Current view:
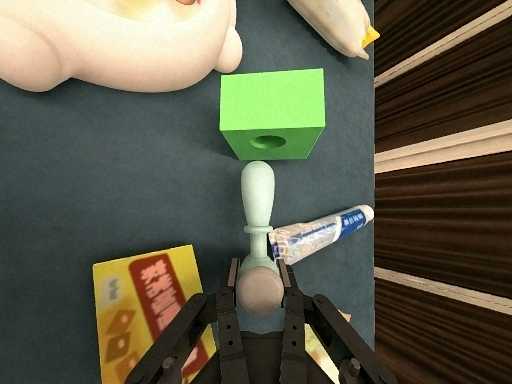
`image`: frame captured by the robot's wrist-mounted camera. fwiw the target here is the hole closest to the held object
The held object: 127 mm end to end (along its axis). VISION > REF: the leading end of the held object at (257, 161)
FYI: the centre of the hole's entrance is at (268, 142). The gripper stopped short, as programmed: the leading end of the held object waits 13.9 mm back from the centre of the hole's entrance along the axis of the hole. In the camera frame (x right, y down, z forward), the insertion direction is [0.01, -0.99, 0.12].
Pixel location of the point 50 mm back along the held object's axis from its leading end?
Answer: (258, 212)
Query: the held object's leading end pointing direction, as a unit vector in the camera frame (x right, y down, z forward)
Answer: [-0.01, -0.99, 0.14]
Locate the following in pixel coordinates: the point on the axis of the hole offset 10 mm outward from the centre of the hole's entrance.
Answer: (268, 153)
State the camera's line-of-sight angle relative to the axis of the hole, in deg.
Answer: 69 degrees
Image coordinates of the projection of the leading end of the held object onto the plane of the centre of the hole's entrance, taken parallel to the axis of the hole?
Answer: (257, 147)
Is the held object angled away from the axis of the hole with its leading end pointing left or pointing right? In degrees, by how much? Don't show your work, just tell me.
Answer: Left, 1 degree
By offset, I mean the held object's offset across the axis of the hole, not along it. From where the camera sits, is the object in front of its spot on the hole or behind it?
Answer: behind
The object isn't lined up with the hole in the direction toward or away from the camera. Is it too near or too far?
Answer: Too far
